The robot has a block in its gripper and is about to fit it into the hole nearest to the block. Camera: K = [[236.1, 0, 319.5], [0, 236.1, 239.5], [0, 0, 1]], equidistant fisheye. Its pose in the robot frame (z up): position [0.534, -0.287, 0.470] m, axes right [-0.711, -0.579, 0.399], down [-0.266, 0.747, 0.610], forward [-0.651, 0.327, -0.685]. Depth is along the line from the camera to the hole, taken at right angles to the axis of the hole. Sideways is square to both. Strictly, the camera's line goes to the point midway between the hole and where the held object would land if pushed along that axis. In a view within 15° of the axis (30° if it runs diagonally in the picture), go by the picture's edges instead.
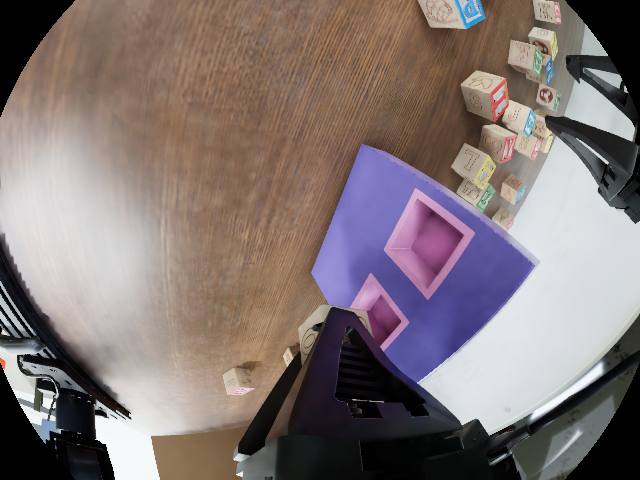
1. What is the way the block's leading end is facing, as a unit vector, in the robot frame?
[-0.95, -0.18, 0.24]
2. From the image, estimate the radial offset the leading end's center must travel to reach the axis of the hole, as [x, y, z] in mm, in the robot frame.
[2.3, -6.7, -11.3]
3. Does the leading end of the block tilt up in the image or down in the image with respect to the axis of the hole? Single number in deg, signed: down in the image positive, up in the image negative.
16
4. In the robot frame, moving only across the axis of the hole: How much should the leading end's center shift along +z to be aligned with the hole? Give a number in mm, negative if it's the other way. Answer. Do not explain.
-11
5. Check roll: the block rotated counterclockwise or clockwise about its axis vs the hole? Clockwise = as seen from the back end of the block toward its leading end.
clockwise
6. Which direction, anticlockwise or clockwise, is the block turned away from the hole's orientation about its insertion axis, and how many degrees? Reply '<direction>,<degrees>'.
clockwise,9
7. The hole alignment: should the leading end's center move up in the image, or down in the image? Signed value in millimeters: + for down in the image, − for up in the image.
-13
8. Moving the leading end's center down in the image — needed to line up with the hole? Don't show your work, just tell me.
no
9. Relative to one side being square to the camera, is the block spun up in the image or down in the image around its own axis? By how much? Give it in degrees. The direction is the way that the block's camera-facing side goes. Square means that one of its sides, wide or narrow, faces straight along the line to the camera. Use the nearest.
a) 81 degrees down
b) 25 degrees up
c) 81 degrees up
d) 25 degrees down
b
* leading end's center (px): [358, 345]
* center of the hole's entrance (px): [373, 317]
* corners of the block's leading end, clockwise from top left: [340, 333], [367, 310], [381, 359], [348, 376]
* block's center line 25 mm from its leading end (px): [319, 342]
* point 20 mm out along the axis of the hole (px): [347, 324]
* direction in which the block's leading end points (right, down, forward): [0.88, 0.27, 0.40]
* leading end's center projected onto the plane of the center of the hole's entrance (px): [377, 338]
